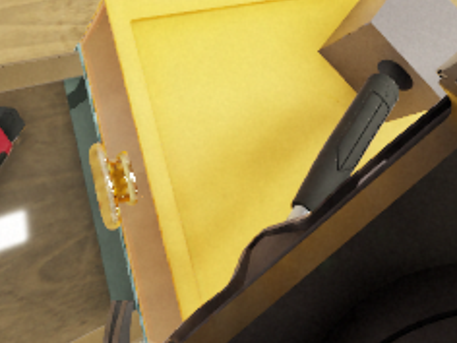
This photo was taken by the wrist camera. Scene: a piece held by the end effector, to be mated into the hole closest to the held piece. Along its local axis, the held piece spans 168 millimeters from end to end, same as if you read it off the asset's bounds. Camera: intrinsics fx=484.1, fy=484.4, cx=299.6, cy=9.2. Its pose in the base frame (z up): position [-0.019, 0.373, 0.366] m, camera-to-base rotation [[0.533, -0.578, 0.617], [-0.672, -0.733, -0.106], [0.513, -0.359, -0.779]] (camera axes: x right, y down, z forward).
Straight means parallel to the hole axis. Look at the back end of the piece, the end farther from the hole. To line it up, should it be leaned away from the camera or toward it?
Away

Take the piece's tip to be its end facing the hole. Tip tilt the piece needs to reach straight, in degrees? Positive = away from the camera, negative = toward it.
-7°

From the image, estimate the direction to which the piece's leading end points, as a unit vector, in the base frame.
[0.99, -0.06, -0.10]

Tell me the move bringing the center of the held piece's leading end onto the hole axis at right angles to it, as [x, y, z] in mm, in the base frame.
[0.0, -1.4, 0.7]

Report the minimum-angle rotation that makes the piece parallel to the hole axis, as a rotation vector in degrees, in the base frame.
[0, -6, 3]
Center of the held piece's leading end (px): x=385, y=85
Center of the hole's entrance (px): x=395, y=75
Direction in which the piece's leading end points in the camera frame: [0.52, -0.50, 0.70]
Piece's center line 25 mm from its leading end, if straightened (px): x=363, y=120
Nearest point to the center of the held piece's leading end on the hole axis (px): x=387, y=86
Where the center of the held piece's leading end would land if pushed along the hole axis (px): x=392, y=73
